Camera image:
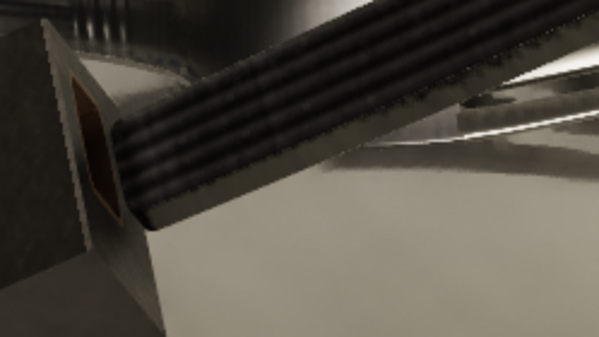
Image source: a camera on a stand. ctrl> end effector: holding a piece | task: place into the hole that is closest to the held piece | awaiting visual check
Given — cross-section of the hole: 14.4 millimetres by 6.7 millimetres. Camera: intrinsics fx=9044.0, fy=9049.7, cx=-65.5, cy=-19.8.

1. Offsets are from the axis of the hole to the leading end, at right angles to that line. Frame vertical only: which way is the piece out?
Toward the bottom
